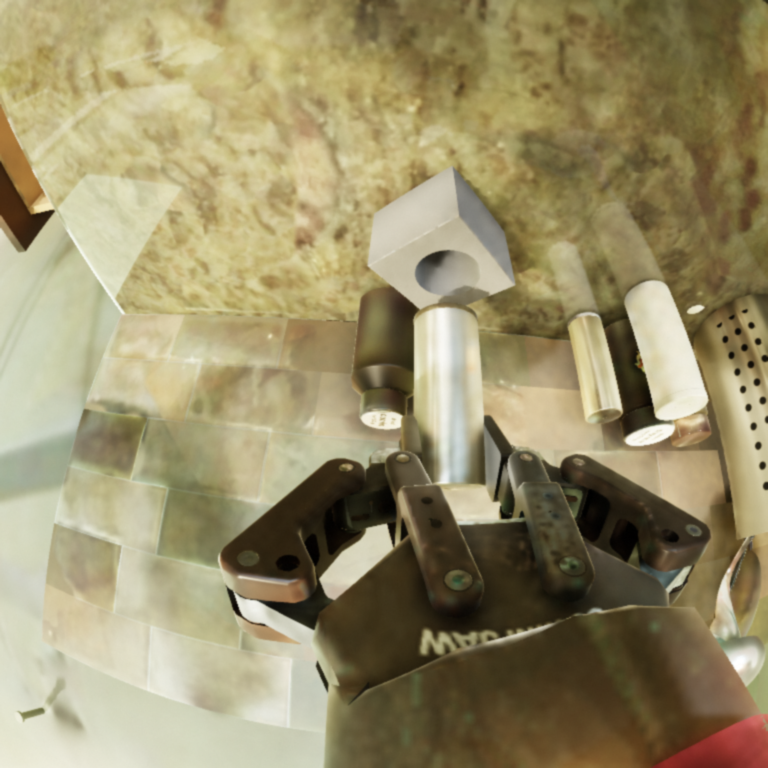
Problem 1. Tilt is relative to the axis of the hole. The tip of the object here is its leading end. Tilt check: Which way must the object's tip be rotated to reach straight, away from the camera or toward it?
The tip must be rotated 6.6° away from the camera.
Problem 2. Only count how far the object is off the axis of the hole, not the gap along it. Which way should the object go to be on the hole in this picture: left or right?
right
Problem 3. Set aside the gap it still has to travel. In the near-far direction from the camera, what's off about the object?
It's too far from the camera.
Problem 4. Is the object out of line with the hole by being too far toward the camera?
No
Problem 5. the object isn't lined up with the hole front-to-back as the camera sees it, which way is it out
back, away from the camera
